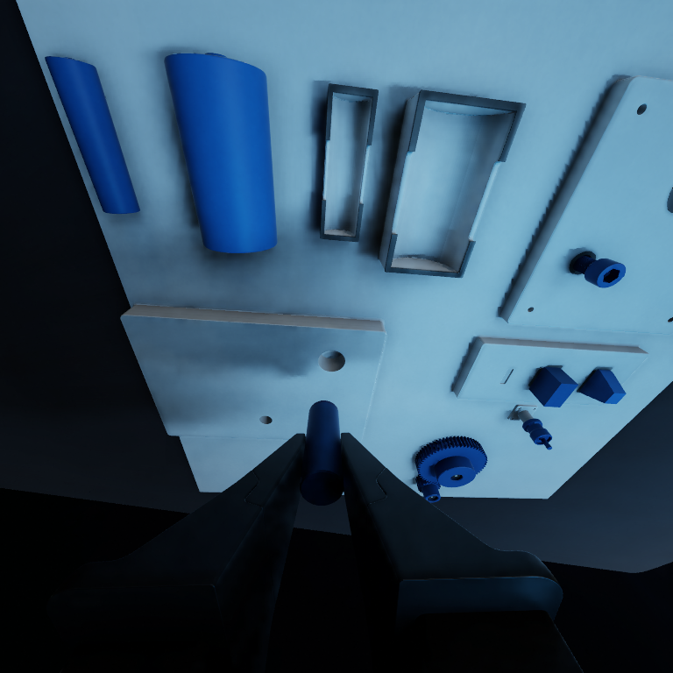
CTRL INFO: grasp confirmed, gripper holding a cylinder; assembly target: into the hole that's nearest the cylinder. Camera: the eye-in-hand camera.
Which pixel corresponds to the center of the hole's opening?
(331, 361)
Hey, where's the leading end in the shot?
(323, 413)
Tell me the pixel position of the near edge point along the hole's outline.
(331, 350)
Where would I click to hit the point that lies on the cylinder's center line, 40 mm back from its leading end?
(322, 470)
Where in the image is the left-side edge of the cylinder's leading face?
(308, 413)
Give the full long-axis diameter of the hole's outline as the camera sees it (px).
27 px
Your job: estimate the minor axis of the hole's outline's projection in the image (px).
21 px
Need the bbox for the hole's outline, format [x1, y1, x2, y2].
[318, 350, 345, 371]
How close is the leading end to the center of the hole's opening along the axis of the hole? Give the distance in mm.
35 mm
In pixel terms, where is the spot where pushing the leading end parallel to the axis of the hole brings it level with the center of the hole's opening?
(324, 369)
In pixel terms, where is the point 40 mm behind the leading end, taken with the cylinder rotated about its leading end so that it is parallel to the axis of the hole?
(322, 491)
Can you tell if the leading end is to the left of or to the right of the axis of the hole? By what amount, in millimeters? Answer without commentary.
Left, 4 mm
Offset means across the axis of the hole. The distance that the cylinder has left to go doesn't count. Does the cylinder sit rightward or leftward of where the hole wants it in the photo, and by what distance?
Leftward, 4 mm
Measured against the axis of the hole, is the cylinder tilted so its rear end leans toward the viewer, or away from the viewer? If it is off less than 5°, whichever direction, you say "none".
Toward
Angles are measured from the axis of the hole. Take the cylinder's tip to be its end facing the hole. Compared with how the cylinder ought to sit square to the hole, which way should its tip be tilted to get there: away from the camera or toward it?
Toward it
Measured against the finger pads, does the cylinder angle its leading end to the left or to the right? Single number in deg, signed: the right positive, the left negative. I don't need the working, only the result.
-1
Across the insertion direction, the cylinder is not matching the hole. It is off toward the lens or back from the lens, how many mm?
Back from the lens, 7 mm.
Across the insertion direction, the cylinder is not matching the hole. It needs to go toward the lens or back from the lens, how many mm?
Toward the lens, 7 mm.
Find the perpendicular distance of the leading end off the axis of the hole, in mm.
8 mm
